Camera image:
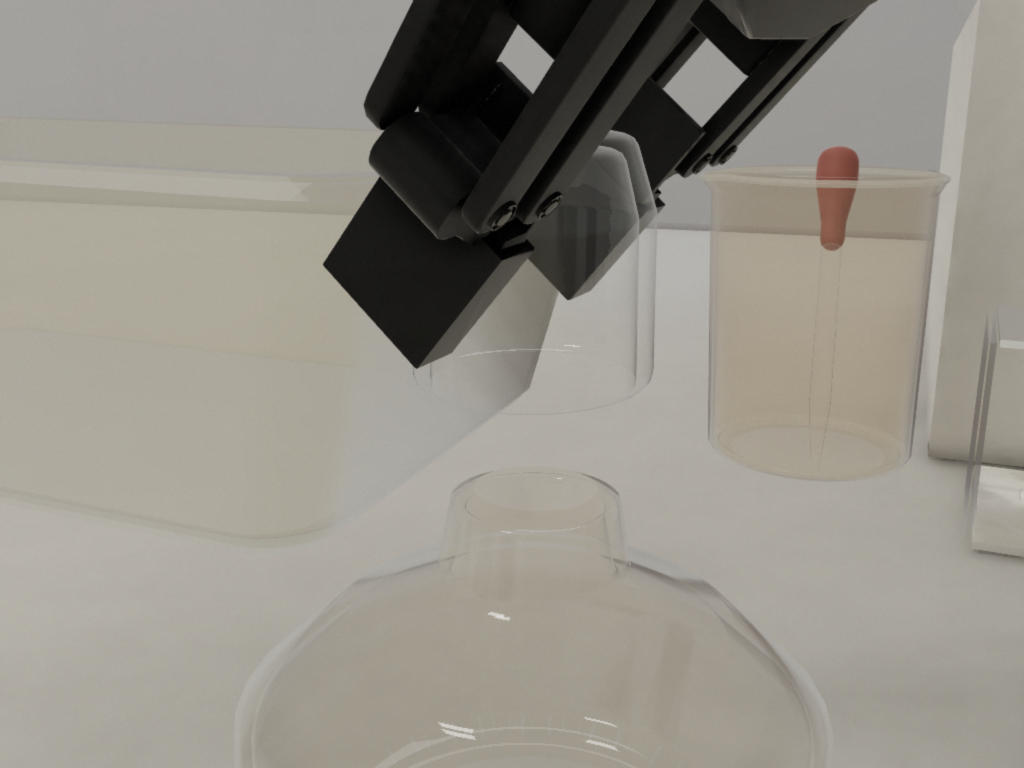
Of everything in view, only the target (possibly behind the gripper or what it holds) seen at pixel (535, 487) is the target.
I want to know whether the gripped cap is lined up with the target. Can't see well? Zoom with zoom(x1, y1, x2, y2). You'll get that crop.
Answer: zoom(340, 140, 830, 630)
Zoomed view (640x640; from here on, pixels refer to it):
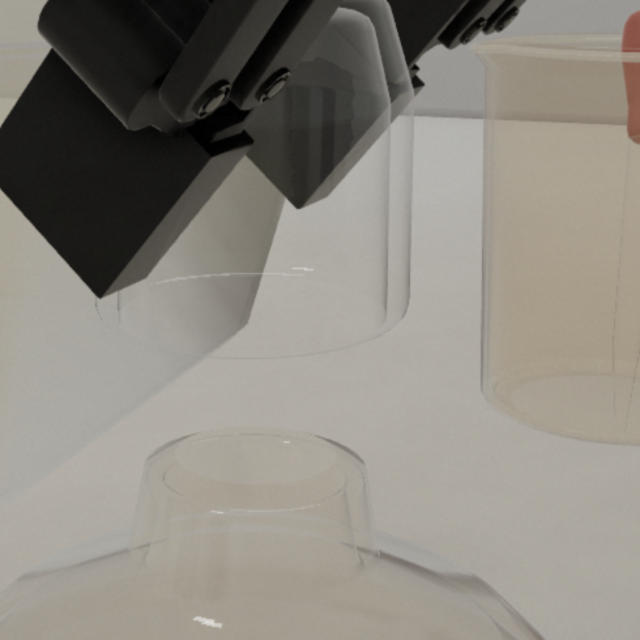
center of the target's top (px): [255, 453]
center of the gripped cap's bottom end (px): [252, 317]
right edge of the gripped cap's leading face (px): [406, 315]
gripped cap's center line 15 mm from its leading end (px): [250, 182]
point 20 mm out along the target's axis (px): [256, 278]
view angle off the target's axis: 69.0 degrees
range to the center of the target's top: 15.0 cm
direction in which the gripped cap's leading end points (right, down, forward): [0.02, 0.96, 0.27]
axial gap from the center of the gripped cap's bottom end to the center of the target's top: 15.0 mm
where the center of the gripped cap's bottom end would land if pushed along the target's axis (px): [251, 446]
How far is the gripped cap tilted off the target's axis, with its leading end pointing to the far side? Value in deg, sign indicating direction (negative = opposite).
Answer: 0.7
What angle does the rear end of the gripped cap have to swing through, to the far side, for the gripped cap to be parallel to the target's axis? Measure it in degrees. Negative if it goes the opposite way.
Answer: 0.7
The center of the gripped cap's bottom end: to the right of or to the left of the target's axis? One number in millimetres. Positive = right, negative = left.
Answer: -0.4
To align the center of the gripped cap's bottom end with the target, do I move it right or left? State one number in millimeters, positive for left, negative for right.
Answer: -0.4
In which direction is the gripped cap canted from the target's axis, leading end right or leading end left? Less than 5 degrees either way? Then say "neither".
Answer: neither
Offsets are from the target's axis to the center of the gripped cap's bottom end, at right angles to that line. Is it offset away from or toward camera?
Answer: Away
